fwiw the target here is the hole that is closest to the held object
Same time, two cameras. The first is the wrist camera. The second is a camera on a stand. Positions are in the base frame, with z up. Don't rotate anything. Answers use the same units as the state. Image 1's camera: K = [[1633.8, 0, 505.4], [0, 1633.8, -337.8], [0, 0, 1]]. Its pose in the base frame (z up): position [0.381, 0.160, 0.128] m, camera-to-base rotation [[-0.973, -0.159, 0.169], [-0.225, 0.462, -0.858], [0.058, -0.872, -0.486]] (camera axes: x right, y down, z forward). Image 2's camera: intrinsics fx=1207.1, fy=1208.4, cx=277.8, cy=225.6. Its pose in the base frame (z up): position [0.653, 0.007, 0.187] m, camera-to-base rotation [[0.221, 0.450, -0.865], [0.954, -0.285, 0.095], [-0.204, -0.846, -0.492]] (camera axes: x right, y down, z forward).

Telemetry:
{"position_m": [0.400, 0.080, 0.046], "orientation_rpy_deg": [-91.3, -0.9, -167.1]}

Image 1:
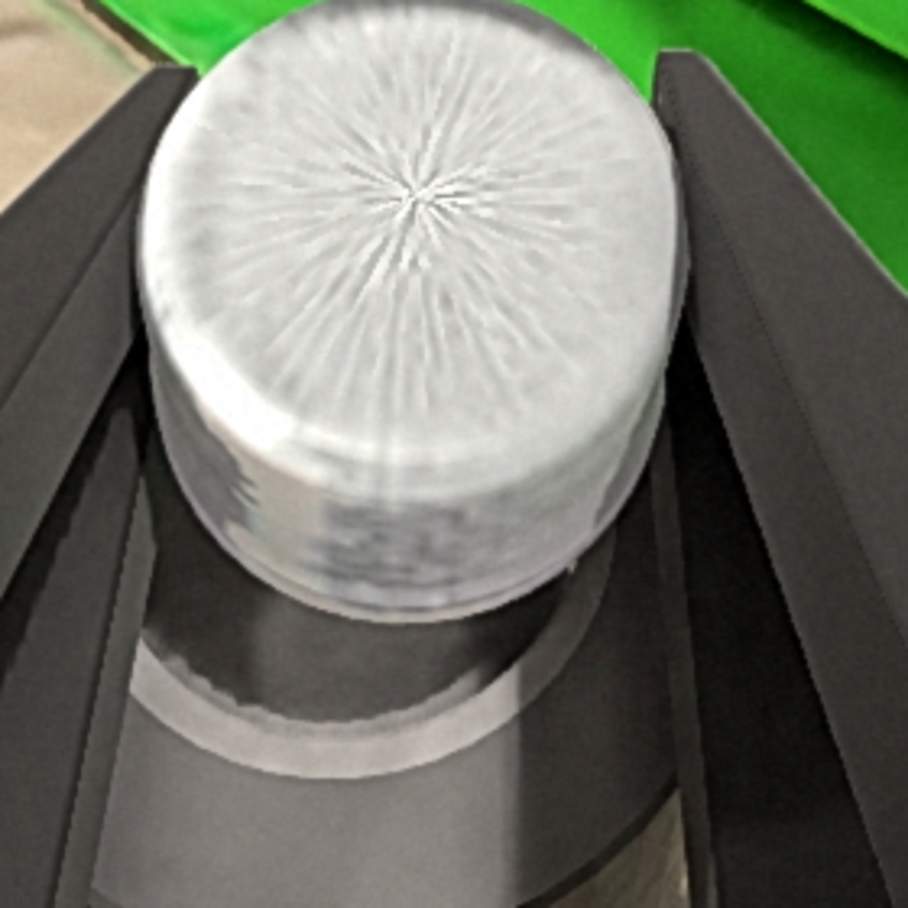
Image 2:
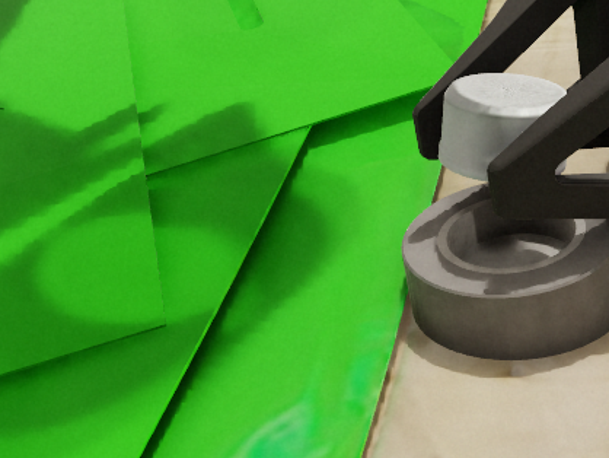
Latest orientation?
[-91.3, -0.9, -167.1]

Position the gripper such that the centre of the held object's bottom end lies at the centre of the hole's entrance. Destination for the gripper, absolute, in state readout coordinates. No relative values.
[0.404, 0.078, 0.027]
